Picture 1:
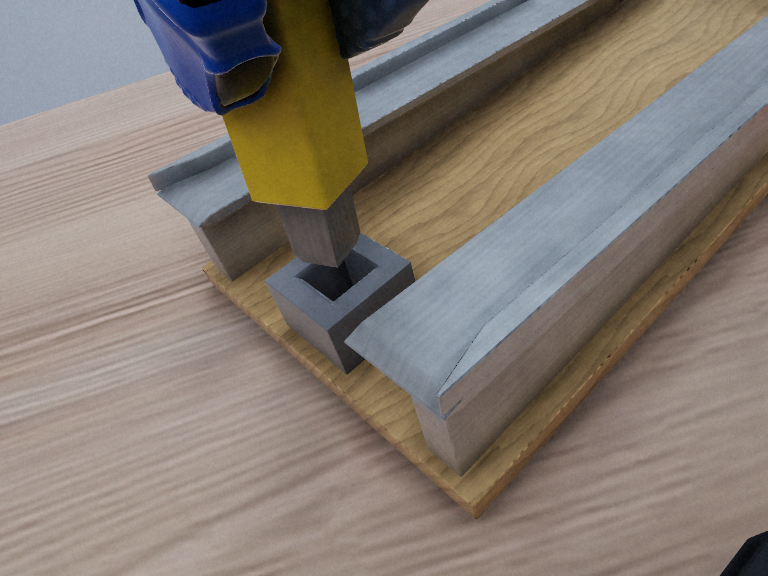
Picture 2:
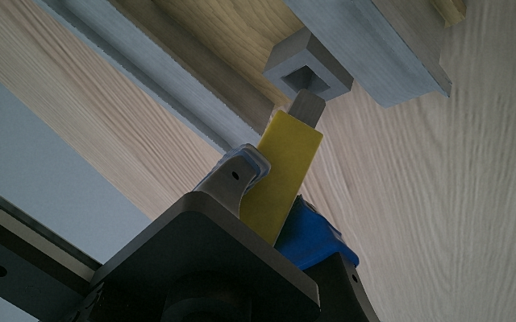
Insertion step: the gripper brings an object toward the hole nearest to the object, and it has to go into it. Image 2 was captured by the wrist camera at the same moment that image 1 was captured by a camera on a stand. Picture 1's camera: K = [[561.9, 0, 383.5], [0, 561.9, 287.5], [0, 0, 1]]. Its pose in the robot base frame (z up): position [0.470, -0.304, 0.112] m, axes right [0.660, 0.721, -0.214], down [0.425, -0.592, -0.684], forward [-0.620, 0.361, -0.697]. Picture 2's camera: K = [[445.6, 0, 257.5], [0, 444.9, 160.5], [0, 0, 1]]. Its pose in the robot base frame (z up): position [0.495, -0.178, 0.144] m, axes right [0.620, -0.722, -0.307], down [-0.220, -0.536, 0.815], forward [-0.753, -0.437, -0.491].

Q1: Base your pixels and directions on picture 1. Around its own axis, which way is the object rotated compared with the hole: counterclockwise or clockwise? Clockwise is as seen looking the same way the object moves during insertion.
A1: Counterclockwise

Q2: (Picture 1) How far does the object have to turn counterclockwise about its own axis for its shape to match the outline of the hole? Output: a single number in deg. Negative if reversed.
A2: -24

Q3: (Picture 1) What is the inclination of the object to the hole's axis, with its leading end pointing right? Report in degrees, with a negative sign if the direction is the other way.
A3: -5

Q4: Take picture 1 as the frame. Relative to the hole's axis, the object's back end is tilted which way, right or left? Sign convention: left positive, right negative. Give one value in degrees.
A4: -5

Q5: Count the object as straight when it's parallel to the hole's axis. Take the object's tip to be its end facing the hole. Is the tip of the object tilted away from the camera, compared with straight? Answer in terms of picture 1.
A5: No

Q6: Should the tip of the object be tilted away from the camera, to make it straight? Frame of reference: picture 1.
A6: Yes

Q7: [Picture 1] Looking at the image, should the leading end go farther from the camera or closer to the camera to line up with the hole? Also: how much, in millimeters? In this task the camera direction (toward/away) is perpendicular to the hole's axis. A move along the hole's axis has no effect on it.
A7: 5.3 mm farther

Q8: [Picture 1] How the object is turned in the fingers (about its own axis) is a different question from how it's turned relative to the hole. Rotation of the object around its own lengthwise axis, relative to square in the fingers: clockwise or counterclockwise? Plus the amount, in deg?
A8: 22° counterclockwise
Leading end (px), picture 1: [330, 253]
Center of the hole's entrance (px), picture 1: [335, 271]
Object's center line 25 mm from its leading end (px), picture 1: [304, 157]
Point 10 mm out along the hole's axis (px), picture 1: [324, 242]
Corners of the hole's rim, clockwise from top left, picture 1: [296, 276], [339, 243], [376, 266], [331, 301]
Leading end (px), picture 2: [310, 100]
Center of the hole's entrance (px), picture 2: [305, 82]
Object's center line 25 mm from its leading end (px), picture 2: [287, 145]
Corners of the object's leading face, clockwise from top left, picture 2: [303, 86], [326, 99], [316, 113], [294, 100]
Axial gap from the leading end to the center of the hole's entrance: 10.5 mm
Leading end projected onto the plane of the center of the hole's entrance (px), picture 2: [316, 81]
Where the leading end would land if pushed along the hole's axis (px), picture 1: [341, 283]

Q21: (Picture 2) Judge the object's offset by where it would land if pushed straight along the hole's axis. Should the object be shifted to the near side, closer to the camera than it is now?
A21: No

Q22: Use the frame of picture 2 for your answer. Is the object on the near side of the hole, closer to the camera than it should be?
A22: Yes
